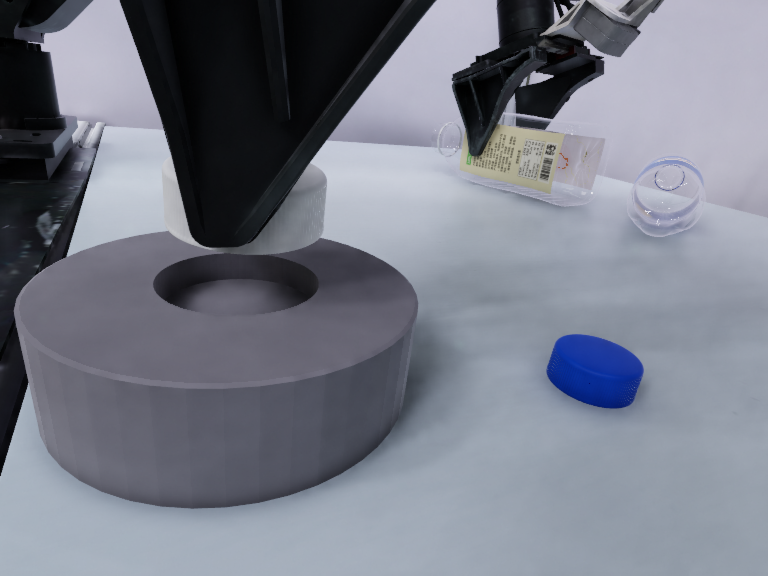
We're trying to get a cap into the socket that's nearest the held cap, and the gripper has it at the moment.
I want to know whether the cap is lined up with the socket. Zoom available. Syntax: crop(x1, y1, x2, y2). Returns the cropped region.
crop(60, 40, 380, 360)
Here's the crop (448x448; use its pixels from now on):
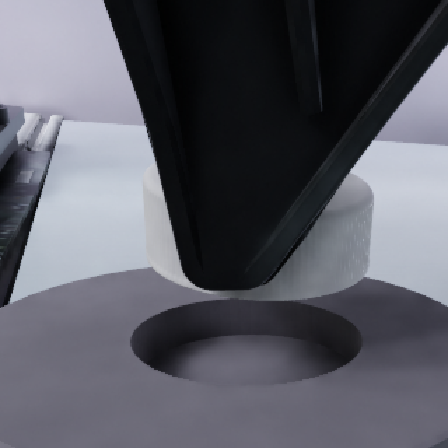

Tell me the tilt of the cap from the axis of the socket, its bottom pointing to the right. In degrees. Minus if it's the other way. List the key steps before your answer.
Bottom at [262, 255]
10 mm back along its center line: [263, 207]
If it were straight, that would be at [262, 206]
The difference has a component of 0.6 px to the right
At about 5.33 px/mm, that's 0.6 / 5.33 = 0.1 mm
Its top leans asin(0.1 / 10) = 1° that way, so its bottom points to the left
=> -1

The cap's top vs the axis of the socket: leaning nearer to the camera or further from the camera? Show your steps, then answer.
If it were straight, the cap would be seen about 74° from end-on
It's seen about 68° from end-on
Its top leans 74 - 68 = 6° nearer to the camera, so its bottom points further from the camera
=> nearer

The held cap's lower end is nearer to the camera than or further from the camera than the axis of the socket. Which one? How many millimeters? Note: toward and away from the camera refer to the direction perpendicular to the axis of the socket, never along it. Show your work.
Bottom at [262, 255], socket at [252, 335]
Gap along the axis ≈ 17.9 mm
Pushed straight in, it lands at [262, 336]
Its miss has a component of 1.2 px nearer to the camera
Scale that way ≈ 1.84 px/mm
Offset = 1.2 / 1.84 = 0.7 mm
=> nearer, 0.7 mm

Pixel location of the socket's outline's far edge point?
[252, 298]

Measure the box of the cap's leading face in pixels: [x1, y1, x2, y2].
[146, 219, 369, 301]

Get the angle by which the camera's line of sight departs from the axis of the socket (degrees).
67°

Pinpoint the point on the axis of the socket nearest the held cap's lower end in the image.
[251, 254]
